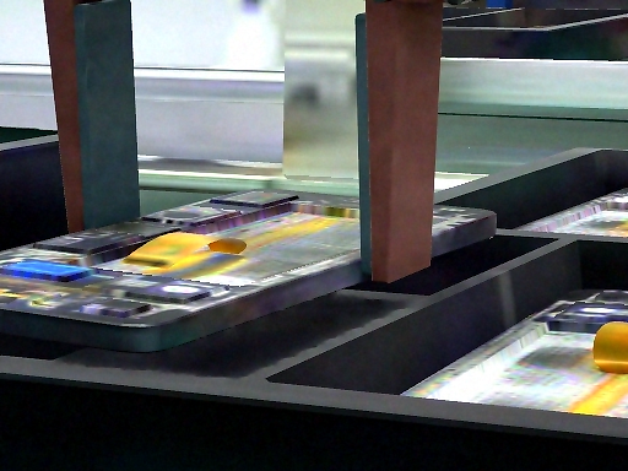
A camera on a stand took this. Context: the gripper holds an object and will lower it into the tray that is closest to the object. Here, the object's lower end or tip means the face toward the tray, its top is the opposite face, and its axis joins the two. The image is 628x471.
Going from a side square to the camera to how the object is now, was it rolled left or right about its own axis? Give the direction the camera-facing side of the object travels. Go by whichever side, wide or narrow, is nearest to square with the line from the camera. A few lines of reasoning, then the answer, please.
Across its lower end, its midline runs from (82, 253) to (351, 286)
Square to the camera, that would run from (50, 270) to (372, 268)
So it's rolled about 34° left
=> Left
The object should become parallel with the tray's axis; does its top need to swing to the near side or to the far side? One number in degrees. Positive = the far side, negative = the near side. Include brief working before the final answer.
If it were straight, the object would be seen about 80° from end-on
It's seen about 79° from end-on
Its top leans 80 - 79 = 1° to the near side, so its lower end points to the far side
=> 1
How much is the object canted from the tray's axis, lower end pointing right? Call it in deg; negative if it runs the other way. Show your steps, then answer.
Lower end at (212, 269)
10 mm back along its center line: (211, 227)
If it were straight, that would be at (211, 227)
The difference has a component of 1.0 px right
At about 4.3 px/mm, that's 1.0 / 4.3 = 0.2 mm
Its top leans asin(0.2 / 10) = 1° that way, so its lower end points left
=> -1
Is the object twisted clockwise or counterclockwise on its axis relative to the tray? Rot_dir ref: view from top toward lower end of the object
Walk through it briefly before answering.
Across its lower end, its midline runs from (82, 253) to (351, 286)
Matched to the tray, that would run from (77, 255) to (356, 285)
So it's rolled about 3° clockwise
=> Clockwise
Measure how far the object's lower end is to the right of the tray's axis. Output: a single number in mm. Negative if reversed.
-8.8
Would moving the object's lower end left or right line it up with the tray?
Right
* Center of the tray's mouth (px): (250, 285)
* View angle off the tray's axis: 79 degrees
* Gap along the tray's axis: 4.5 mm
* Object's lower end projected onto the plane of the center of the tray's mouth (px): (212, 288)
